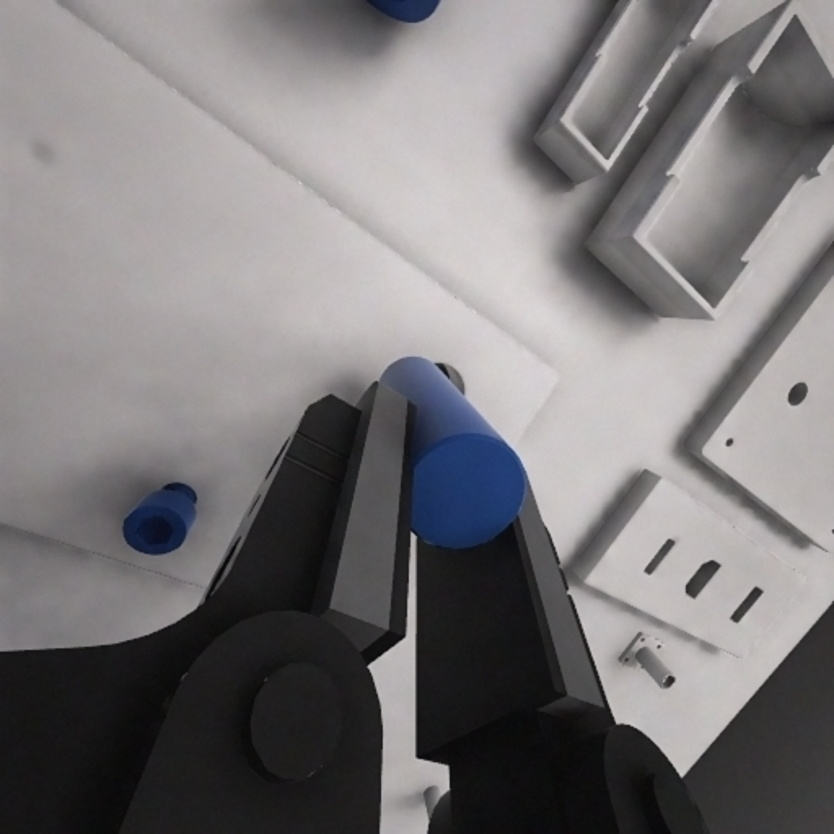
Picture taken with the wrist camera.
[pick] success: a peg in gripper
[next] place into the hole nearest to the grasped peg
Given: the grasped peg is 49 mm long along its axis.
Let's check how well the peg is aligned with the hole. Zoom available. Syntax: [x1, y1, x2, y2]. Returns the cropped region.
[320, 230, 590, 500]
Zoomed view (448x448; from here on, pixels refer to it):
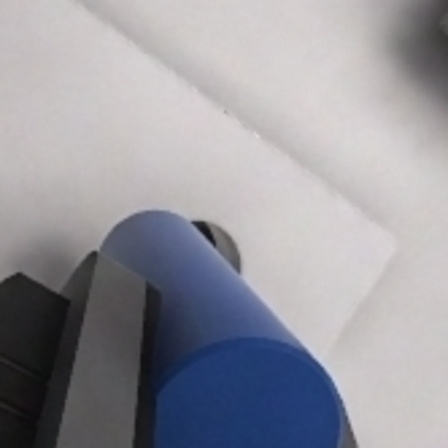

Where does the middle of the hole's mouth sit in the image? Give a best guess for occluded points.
(192, 271)

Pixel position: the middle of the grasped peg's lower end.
(153, 265)

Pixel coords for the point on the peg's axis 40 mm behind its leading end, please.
(214, 388)

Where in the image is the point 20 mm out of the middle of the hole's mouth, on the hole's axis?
(231, 304)

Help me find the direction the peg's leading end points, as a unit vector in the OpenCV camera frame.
[-0.14, -0.33, 0.93]

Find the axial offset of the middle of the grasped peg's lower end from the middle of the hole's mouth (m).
0.0139 m

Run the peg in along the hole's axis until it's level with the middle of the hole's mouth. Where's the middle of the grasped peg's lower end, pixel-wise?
(135, 246)

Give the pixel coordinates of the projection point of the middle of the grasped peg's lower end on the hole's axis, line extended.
(218, 293)

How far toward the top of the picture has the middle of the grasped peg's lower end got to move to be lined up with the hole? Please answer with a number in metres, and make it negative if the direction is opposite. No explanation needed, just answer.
-0.0048

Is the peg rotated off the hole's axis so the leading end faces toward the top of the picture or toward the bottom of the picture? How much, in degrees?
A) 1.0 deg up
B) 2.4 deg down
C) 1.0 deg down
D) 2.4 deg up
D

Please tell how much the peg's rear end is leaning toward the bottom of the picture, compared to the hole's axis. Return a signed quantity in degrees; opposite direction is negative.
+2.4

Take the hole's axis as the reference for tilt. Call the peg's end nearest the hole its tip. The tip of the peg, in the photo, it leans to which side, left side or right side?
right

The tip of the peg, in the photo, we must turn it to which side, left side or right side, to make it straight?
left

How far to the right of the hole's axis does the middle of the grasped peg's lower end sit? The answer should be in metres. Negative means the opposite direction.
-0.0099
